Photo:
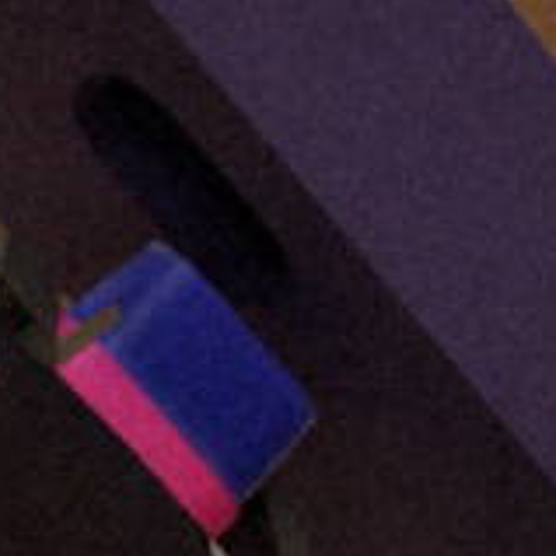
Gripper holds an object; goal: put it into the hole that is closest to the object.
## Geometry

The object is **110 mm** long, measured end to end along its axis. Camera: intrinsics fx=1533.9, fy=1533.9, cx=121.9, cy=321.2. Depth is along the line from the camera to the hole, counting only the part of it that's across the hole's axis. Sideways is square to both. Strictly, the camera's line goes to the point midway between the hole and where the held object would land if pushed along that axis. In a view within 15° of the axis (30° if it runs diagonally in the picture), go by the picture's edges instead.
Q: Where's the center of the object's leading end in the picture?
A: [234, 332]
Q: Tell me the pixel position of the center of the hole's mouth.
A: [182, 195]
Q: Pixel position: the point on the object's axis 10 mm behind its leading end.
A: [158, 404]
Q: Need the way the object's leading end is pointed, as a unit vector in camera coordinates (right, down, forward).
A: [0.72, -0.68, 0.15]
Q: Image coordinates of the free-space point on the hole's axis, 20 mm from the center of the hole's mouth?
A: [42, 330]
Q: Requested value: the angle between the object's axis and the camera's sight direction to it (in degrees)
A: 79°
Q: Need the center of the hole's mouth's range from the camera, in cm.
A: 14.9 cm
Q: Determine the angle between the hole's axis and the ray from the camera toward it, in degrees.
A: 62°
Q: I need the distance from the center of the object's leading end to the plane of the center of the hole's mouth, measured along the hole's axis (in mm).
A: 6.3 mm
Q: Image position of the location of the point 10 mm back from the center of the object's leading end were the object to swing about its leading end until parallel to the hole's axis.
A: [166, 402]
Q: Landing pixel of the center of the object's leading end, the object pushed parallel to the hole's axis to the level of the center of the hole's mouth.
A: [275, 289]
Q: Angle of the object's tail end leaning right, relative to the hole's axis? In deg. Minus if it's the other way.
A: -2
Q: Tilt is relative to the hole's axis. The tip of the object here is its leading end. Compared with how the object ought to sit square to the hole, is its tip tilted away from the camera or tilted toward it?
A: Toward it
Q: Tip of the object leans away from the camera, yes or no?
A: No
